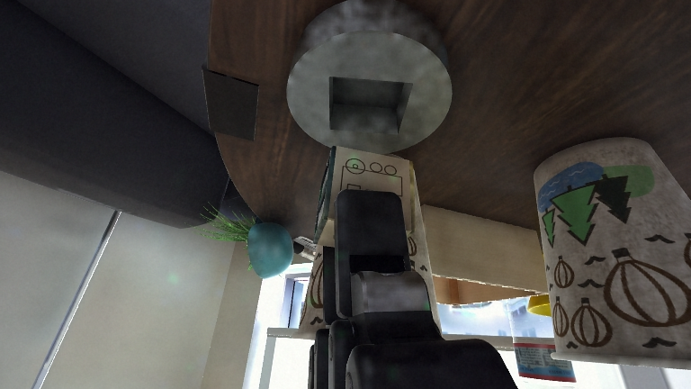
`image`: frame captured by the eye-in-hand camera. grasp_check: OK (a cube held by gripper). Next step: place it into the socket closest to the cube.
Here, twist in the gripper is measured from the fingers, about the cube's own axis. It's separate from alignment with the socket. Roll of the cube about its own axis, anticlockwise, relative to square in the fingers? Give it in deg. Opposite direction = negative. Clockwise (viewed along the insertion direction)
-0.5
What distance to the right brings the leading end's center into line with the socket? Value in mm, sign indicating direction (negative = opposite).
0.4
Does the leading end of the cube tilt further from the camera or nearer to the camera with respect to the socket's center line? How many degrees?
0.7° further
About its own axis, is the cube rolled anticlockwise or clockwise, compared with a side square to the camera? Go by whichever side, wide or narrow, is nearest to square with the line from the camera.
clockwise
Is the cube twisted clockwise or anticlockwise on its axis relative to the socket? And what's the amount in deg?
10.1° clockwise
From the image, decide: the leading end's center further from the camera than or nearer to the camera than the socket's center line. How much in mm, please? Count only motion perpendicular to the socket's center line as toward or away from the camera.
3.4 mm further
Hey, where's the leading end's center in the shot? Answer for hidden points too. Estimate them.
(363, 172)
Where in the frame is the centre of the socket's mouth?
(367, 108)
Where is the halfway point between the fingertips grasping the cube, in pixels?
(356, 213)
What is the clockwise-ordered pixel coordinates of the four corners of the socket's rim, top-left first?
(328, 76), (413, 83), (397, 134), (329, 129)
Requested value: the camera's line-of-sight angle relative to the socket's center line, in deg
45.8
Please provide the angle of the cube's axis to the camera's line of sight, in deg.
57.3
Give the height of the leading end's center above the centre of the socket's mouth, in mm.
31.8
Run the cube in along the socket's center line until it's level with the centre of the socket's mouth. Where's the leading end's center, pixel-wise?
(366, 114)
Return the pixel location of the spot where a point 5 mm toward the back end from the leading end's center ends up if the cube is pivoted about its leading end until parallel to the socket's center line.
(362, 182)
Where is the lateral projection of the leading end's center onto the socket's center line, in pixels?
(364, 167)
